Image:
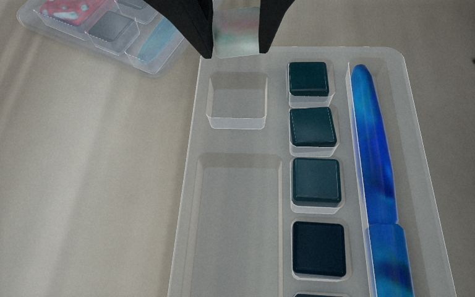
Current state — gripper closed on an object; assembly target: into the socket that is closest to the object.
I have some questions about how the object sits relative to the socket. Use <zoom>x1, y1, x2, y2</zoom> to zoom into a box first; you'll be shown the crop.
<zoom>150, 0, 310, 160</zoom>
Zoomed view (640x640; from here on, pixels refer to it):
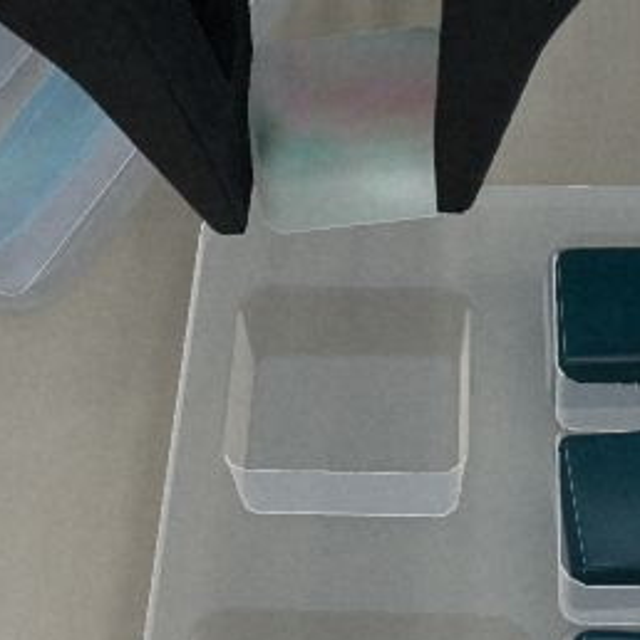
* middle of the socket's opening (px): x=348, y=375
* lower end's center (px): x=358, y=166
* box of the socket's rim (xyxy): [217, 286, 472, 472]
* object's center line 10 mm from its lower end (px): x=353, y=89
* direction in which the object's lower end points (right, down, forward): [0.06, 0.48, 0.88]
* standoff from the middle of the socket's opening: 30.1 mm
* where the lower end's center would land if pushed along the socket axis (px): x=370, y=346
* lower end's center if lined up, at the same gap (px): x=333, y=197

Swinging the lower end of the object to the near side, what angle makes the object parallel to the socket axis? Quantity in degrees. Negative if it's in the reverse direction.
-1

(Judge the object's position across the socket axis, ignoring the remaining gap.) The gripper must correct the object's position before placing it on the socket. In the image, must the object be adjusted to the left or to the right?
To the left

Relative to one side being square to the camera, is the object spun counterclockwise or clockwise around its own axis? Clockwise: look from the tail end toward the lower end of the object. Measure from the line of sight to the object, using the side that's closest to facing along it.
counterclockwise

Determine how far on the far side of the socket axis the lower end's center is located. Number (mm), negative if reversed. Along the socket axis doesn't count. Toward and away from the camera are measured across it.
4.1

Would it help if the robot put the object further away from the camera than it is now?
No

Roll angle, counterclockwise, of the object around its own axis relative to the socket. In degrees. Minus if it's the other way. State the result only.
9
